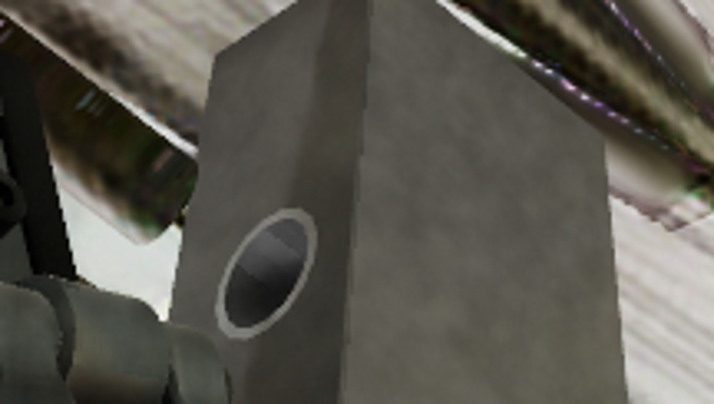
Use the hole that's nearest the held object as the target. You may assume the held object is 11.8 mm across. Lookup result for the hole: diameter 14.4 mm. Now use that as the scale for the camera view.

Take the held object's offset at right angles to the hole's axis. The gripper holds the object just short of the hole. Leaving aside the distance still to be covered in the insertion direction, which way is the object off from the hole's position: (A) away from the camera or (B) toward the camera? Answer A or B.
B
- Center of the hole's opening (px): [265, 272]
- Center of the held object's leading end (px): [164, 201]
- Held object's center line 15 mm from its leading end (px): [66, 126]
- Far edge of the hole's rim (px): [240, 254]
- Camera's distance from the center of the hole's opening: 19.6 cm
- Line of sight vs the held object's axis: 67 degrees
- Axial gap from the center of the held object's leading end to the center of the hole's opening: 18.0 mm
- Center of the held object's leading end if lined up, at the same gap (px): [155, 193]
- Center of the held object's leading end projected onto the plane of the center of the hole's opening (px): [275, 281]
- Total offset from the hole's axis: 3.1 mm
